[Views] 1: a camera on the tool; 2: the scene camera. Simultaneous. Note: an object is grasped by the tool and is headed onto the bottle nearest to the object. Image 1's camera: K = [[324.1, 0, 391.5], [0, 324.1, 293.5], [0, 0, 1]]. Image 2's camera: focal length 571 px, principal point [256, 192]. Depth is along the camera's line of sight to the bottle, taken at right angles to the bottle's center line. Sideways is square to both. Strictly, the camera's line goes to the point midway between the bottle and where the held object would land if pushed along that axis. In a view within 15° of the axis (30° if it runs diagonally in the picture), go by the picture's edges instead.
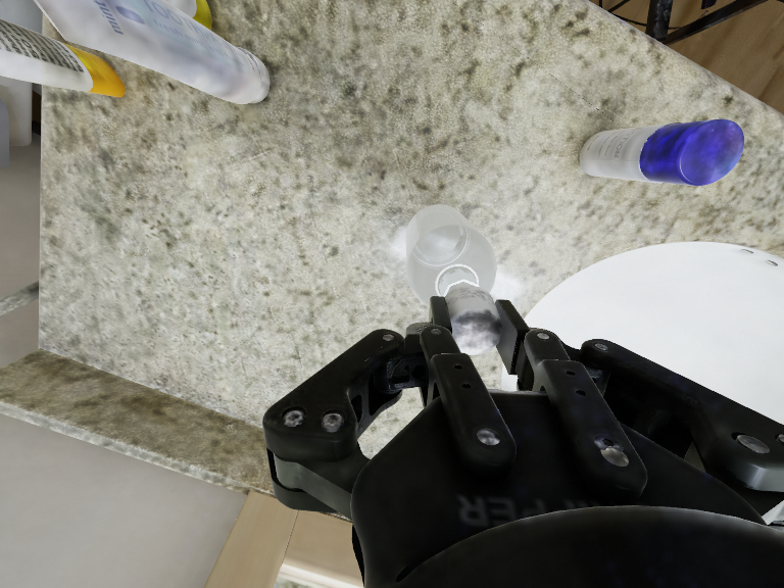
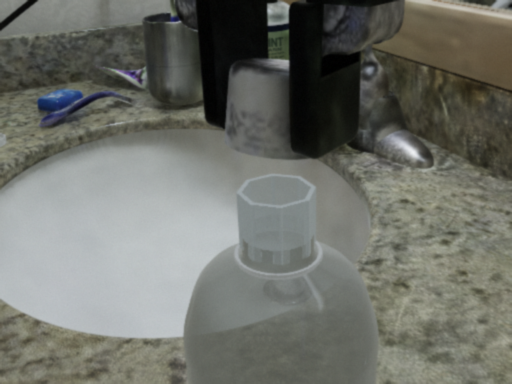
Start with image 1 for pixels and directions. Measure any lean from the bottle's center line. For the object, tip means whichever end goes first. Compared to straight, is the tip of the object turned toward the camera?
Yes

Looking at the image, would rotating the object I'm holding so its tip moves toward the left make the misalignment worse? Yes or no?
No

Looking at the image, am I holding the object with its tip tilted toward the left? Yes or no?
No
